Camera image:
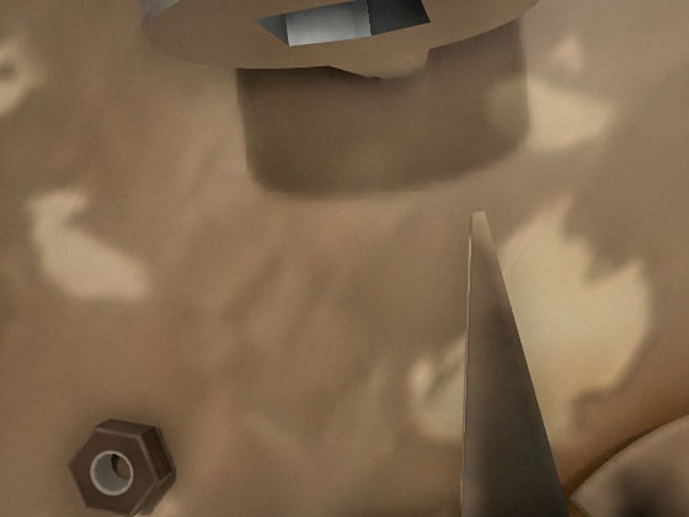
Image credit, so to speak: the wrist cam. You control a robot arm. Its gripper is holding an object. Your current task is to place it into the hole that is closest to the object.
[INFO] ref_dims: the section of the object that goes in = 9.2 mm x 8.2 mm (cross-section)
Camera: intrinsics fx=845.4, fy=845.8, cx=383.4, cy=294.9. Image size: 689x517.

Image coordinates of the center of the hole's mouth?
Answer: (347, 22)

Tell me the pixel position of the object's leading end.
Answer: (476, 211)

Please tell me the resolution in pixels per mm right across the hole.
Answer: 11.2

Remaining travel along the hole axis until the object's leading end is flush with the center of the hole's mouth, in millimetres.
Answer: 18.2 mm

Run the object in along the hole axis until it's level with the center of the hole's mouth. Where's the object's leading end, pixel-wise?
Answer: (451, 7)

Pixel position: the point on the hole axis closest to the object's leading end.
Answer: (374, 224)

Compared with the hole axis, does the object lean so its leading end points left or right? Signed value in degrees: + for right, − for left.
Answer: 0

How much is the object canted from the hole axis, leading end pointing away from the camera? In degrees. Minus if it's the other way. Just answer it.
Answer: -1

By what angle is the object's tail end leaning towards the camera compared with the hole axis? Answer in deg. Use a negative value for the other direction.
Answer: -1

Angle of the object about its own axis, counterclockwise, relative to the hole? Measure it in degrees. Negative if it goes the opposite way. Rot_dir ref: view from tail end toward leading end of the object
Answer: -5
